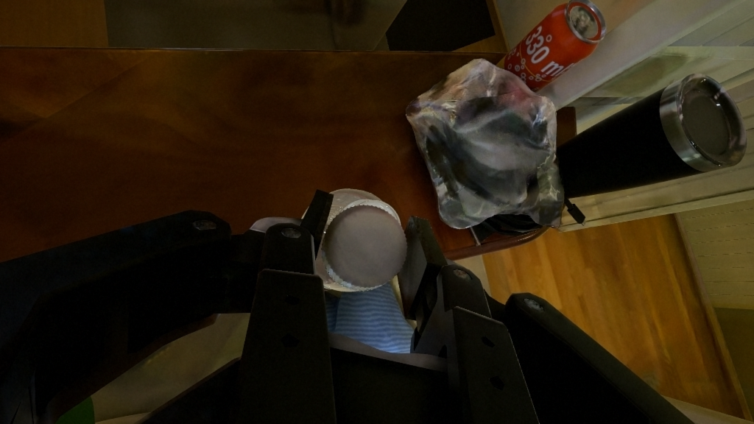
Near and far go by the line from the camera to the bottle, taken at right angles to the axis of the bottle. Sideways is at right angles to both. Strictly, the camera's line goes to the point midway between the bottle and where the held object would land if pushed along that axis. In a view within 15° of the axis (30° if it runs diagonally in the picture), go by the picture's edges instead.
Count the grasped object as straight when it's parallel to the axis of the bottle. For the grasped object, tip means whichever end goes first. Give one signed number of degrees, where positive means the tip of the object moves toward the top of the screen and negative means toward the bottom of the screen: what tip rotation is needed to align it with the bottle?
6.8
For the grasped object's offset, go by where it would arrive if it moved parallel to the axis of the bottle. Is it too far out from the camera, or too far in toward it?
Too far in toward the camera, 16.1 mm.
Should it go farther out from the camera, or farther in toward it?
Farther out from the camera, 16.1 mm.
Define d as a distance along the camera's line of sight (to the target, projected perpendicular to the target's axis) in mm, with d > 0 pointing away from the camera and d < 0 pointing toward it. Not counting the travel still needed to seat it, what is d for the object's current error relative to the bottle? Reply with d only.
-16.1
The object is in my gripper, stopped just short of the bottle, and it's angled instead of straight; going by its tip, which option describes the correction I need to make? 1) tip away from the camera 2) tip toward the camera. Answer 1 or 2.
2
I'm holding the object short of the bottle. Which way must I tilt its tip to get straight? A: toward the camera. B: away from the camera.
A
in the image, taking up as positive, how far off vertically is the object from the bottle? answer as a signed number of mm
-7.1 mm
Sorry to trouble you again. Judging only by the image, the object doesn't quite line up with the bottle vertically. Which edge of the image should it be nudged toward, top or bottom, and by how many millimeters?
Top, 7.1 mm
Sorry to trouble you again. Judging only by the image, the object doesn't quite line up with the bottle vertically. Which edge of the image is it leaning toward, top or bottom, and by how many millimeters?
Bottom, 7.1 mm
